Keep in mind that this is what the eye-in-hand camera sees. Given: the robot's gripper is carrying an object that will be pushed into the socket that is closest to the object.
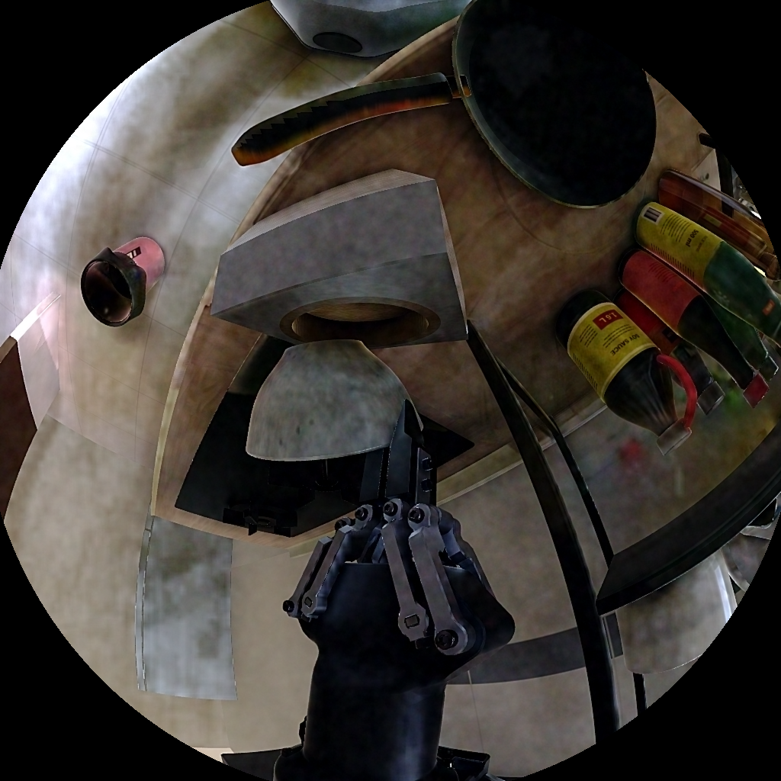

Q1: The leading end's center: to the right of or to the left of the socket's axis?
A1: Left

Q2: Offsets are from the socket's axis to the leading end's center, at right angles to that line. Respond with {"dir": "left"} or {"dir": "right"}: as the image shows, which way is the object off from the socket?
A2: {"dir": "left"}

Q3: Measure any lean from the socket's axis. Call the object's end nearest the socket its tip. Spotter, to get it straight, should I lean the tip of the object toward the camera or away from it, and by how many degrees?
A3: Away from the camera, 6°

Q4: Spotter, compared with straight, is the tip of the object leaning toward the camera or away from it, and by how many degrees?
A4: Toward the camera, 6°

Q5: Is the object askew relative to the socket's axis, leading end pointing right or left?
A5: Left

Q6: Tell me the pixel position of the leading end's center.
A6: (323, 347)

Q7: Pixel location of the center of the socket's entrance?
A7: (360, 328)

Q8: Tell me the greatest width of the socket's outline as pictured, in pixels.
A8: 136 px

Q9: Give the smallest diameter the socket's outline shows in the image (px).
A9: 42 px

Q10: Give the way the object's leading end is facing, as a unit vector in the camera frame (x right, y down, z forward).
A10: [-0.12, -0.99, -0.03]

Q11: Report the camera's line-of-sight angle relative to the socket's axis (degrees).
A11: 73°

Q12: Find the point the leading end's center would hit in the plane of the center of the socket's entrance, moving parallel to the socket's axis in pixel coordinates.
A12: (323, 328)

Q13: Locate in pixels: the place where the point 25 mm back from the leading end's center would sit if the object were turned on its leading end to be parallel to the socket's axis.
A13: (323, 386)
